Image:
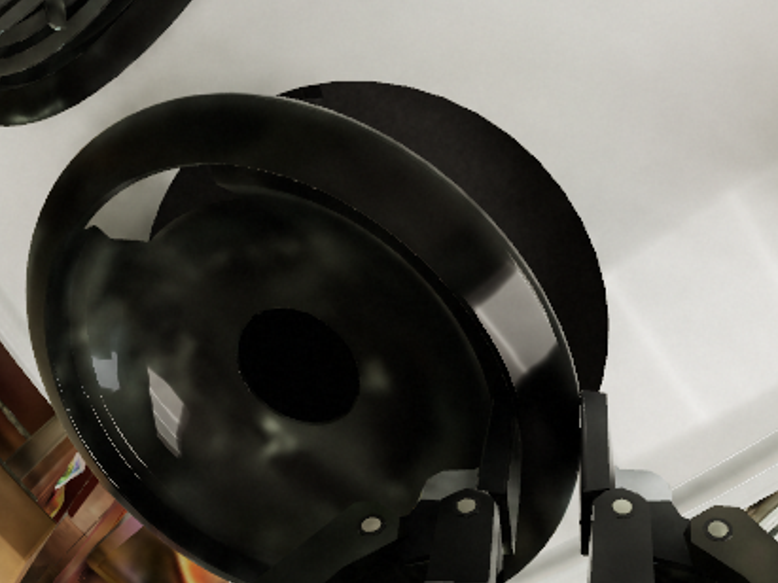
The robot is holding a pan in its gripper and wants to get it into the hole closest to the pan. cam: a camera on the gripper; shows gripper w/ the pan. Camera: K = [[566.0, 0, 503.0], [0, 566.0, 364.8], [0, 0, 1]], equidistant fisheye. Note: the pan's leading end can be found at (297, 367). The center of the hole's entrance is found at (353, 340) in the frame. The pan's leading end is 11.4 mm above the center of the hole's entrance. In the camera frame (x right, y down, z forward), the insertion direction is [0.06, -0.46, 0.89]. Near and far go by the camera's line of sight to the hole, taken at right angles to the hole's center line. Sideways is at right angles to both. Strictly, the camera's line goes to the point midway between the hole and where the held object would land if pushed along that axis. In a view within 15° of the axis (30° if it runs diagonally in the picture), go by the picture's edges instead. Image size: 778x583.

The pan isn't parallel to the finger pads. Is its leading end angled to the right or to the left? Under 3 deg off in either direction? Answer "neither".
neither
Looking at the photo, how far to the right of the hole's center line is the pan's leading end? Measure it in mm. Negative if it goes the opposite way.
-10.4
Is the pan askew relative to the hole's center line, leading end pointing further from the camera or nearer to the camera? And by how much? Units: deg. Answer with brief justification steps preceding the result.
If it were straight, the pan would be seen about 36° from end-on
It's seen about 42° from end-on
Its rear end leans 42 - 36 = 6° further from the camera, so its leading end points nearer to the camera
Final answer: 6 deg nearer
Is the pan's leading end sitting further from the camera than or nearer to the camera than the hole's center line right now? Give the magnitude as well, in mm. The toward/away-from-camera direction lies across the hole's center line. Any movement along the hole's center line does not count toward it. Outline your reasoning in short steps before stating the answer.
Leading end at (297, 367), hole at (353, 340)
Gap along the axis ≈ 11.4 mm
Pushed straight in, it lands at (308, 352)
Its miss has a component of 36.8 px further from the camera
Scale that way ≈ 2.33 px/mm
Offset = 36.8 / 2.33 = 15.8 mm
Final answer: 15.8 mm further
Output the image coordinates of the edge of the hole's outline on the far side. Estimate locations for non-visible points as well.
(252, 478)
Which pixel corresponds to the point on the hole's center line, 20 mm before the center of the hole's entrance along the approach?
(335, 366)
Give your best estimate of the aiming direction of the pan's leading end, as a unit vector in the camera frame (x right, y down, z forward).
[0.10, -0.53, 0.84]
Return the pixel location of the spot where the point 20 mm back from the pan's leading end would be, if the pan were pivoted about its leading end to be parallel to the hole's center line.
(275, 396)
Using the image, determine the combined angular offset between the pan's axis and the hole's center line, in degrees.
5
